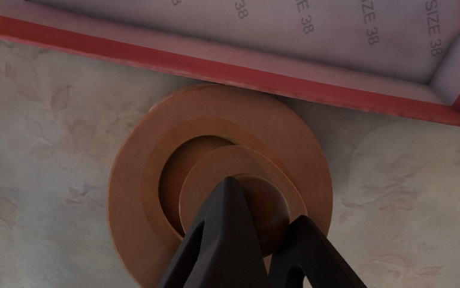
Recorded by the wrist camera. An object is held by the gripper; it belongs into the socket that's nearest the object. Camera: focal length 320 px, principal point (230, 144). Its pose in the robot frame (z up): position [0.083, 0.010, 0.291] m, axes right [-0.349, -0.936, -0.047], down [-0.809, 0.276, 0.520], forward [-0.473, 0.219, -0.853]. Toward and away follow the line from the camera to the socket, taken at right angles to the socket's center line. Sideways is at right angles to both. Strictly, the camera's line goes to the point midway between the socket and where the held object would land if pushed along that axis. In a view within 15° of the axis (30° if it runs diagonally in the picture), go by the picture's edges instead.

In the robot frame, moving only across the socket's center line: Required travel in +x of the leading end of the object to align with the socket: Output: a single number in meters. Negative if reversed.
0.0054
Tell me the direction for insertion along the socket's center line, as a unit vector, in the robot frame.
[-0.44, 0.44, -0.79]
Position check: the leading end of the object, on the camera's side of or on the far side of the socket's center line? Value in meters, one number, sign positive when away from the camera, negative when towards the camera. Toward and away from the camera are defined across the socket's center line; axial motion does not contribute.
0.0064
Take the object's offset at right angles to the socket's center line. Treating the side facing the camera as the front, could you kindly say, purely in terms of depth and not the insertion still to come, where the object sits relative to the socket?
Behind it
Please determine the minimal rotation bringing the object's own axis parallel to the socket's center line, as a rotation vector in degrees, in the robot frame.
[-2, 5, 4]
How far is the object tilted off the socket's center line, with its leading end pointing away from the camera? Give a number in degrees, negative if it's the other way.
-7
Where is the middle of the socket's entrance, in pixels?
(228, 199)
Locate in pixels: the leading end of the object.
(248, 212)
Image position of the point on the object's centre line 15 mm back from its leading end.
(267, 223)
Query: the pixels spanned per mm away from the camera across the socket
2.7
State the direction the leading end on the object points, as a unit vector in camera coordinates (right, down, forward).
[-0.31, -0.01, 0.95]
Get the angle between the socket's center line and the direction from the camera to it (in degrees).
14°
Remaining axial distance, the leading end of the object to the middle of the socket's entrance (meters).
Hard to tell from nearly end-on: probably 0.0000 to 0.0110 m. A look from the side would help.
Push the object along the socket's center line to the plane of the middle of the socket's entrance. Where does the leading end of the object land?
(242, 209)
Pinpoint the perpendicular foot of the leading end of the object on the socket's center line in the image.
(233, 201)
